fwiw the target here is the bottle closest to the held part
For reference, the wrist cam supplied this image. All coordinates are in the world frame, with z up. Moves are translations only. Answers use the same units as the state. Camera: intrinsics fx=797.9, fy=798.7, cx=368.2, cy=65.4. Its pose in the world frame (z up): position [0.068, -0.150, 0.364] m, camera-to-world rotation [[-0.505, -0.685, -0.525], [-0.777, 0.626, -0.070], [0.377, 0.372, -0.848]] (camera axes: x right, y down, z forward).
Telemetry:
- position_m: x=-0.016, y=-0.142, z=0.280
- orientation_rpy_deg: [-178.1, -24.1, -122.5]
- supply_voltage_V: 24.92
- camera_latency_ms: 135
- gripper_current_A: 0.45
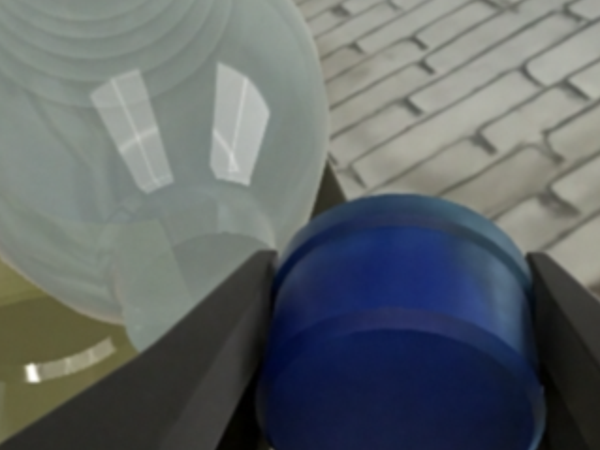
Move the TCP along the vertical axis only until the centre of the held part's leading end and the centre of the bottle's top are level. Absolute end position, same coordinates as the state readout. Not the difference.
x=-0.016, y=-0.142, z=0.256
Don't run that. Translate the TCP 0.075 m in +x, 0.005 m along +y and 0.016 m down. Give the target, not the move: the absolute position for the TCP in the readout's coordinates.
x=0.059, y=-0.137, z=0.264
